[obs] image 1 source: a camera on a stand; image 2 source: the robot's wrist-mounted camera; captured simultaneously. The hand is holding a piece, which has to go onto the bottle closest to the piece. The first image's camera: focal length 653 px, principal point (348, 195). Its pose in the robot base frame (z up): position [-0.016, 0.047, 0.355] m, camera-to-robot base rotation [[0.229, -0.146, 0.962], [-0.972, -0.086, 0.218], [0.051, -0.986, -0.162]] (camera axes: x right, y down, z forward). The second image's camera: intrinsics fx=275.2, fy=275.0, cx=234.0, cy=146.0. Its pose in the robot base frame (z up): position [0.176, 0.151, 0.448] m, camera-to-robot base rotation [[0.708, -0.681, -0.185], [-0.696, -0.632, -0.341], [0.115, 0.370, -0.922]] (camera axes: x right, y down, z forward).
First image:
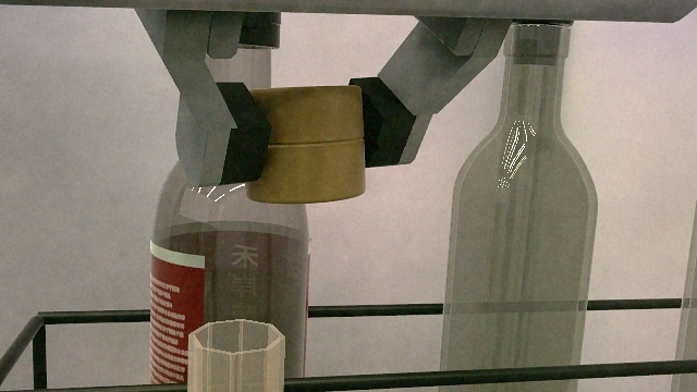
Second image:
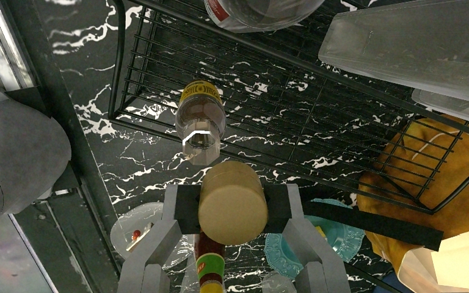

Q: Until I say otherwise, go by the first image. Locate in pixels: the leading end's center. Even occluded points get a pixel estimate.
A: (306, 194)
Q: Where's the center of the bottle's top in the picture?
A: (237, 335)
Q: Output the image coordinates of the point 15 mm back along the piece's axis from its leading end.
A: (303, 133)
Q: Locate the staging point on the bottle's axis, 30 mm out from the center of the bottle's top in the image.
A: (240, 218)
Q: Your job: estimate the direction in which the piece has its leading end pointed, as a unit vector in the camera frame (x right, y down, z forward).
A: [0.04, 0.99, 0.15]
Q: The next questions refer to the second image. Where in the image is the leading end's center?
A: (231, 187)
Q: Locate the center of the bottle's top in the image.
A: (201, 148)
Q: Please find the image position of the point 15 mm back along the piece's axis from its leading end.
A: (232, 203)
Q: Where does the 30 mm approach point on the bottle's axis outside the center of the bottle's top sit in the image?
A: (201, 171)
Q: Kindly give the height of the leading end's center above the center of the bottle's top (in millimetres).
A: 36.5
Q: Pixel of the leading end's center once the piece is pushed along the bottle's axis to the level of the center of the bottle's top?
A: (225, 157)
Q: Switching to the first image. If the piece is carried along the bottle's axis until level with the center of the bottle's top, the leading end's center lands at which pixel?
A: (300, 336)
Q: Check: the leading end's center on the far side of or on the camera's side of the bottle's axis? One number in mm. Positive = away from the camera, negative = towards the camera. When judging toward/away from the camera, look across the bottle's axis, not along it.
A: 0.1
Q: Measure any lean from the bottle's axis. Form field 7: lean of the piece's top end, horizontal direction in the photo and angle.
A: Left, 5°
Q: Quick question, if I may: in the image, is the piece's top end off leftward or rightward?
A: It is off 5° leftward.
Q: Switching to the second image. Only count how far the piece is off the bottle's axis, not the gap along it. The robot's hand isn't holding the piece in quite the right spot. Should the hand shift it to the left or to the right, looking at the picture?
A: It should shift it to the left.
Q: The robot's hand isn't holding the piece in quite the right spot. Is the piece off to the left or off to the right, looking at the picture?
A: It's off to the right.
